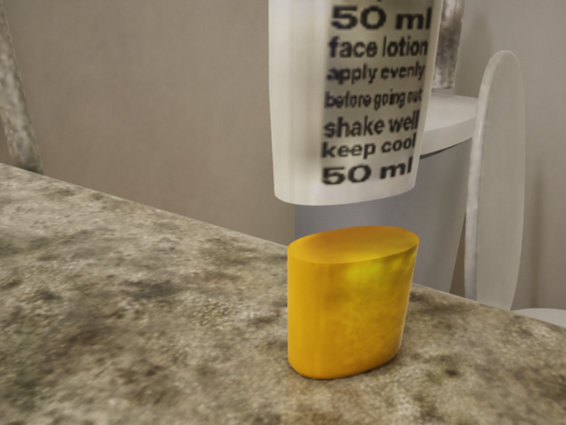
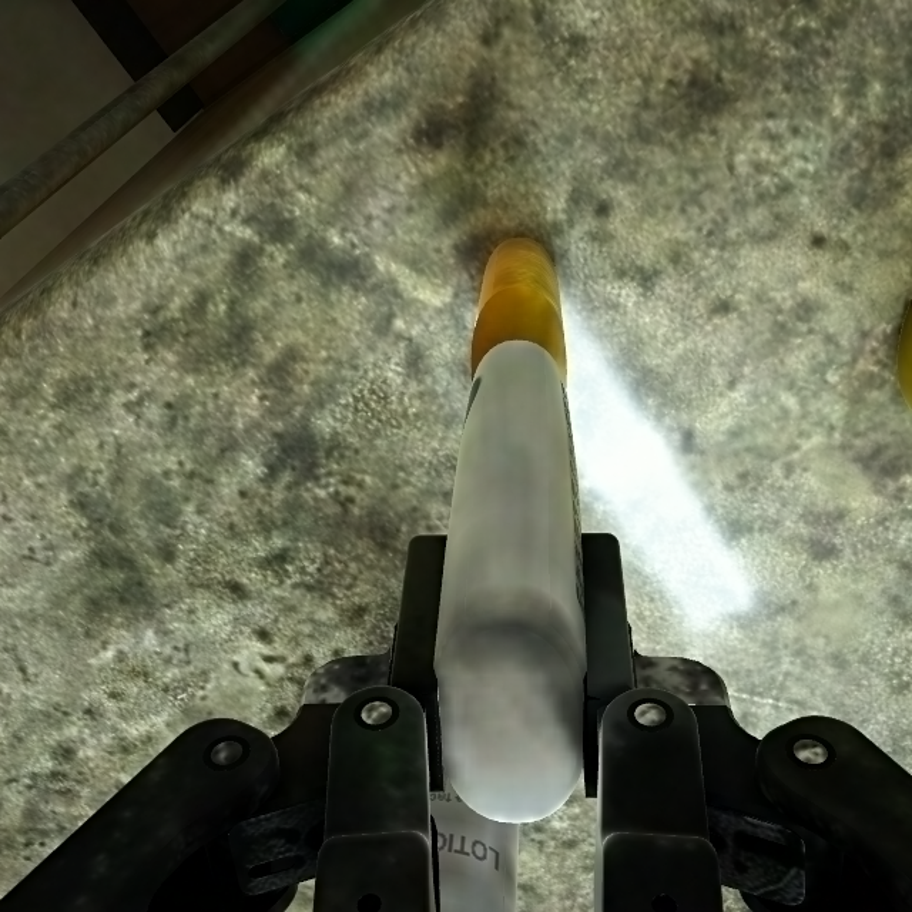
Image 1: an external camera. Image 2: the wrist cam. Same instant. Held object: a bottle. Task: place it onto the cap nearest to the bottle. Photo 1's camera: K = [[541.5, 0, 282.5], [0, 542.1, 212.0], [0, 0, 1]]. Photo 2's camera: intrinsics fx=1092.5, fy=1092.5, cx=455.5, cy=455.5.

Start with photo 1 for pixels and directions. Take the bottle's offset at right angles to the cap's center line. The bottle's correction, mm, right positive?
3.4 mm

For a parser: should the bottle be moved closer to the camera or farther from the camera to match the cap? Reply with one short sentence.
It should be moved farther from the camera.
